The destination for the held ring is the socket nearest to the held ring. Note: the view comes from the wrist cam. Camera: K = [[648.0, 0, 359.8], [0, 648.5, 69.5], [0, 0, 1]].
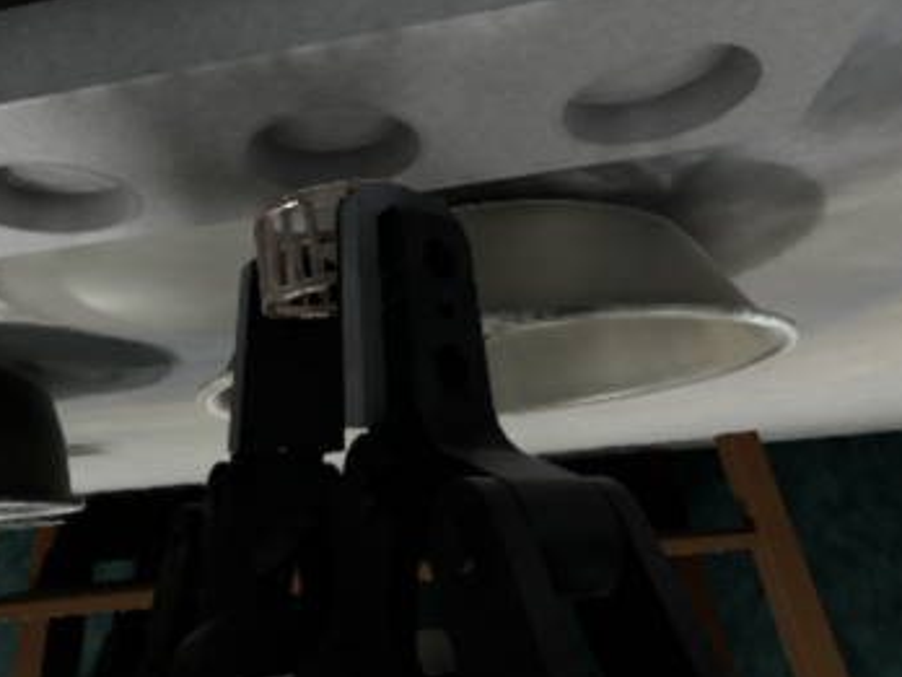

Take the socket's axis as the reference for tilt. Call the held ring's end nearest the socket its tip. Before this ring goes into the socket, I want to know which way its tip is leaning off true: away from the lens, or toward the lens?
Toward the lens
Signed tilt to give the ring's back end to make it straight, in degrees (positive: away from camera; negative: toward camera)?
-5°
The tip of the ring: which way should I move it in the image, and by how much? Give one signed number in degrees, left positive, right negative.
-6°
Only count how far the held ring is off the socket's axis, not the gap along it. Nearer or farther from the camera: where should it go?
nearer
